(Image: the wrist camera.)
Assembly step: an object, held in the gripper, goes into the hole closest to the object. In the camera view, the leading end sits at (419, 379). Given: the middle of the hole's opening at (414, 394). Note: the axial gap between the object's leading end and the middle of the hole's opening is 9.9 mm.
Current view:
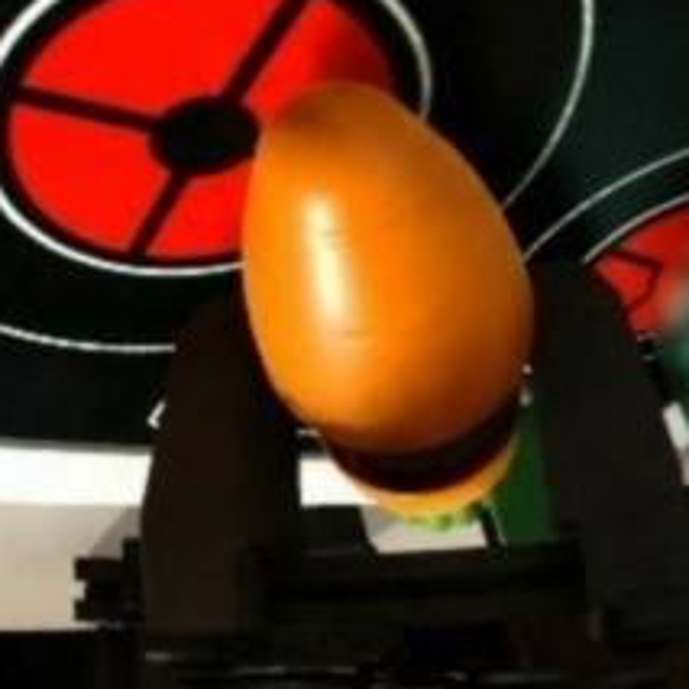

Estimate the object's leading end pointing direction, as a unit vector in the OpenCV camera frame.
[0.14, 0.42, 0.90]

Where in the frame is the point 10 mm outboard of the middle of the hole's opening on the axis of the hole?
(405, 370)

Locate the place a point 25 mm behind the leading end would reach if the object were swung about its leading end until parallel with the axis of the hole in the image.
(393, 305)

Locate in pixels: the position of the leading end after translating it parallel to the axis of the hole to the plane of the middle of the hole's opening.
(427, 402)

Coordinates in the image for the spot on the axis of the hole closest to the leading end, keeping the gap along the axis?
(405, 371)

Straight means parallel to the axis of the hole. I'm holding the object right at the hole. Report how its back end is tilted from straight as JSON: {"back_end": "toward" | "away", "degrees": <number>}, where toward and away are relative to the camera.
{"back_end": "toward", "degrees": 2.8}

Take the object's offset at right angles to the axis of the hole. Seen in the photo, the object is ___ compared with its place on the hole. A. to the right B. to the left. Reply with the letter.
A

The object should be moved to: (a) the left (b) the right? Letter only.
a

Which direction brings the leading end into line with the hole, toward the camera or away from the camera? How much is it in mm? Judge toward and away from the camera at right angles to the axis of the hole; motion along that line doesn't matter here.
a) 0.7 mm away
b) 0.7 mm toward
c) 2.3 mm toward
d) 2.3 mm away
d

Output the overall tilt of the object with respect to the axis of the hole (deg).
2.8
